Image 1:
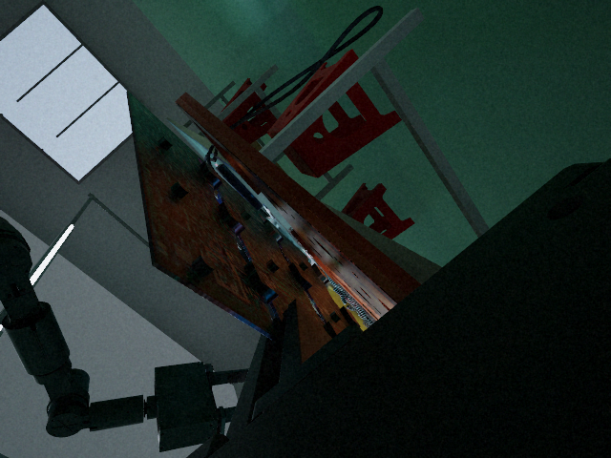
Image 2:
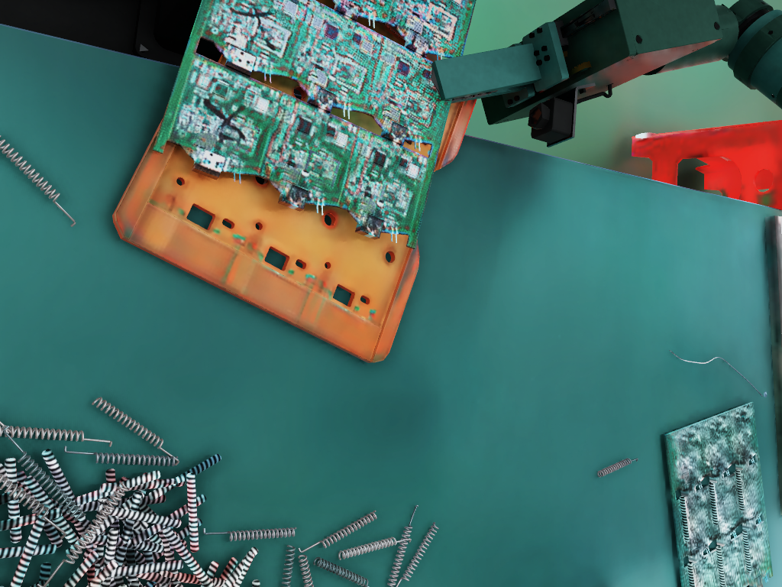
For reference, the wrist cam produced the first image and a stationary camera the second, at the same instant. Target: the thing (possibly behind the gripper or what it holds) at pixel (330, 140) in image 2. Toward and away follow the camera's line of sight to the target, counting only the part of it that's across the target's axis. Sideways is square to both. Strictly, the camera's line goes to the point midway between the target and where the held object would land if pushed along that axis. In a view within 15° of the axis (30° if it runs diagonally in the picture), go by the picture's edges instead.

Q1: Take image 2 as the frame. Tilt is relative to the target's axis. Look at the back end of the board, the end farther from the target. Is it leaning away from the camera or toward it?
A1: Toward it
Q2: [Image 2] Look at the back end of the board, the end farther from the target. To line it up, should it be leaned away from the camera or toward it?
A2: Away
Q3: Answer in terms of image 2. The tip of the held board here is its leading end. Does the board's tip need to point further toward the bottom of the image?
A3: No
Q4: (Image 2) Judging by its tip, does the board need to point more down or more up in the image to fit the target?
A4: up
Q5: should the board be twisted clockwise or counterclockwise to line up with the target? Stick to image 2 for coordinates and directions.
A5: clockwise
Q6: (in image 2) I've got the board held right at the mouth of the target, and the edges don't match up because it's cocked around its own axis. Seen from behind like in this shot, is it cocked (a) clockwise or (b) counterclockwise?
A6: b
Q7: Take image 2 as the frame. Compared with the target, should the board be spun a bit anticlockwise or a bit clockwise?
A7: clockwise
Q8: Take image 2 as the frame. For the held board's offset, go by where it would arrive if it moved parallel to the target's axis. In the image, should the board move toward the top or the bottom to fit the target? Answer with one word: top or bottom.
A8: bottom
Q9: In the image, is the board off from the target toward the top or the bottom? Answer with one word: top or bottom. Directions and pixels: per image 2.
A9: top
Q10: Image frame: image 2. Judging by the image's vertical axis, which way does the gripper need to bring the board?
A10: Down
